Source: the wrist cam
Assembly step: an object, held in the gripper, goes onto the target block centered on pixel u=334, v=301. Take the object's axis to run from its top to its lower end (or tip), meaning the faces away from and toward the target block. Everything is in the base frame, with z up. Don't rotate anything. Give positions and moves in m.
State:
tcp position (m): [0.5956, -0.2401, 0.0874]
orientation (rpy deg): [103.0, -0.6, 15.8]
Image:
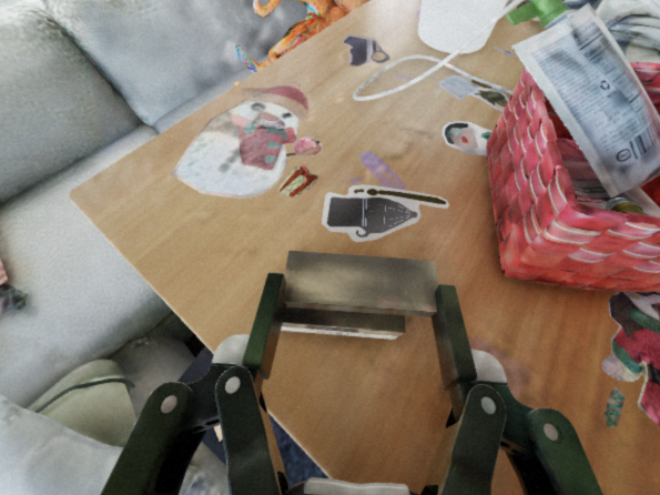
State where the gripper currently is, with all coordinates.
[0.5956, -0.2401, 0.0874]
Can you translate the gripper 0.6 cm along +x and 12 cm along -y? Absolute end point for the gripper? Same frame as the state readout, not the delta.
[0.6016, -0.3601, 0.0874]
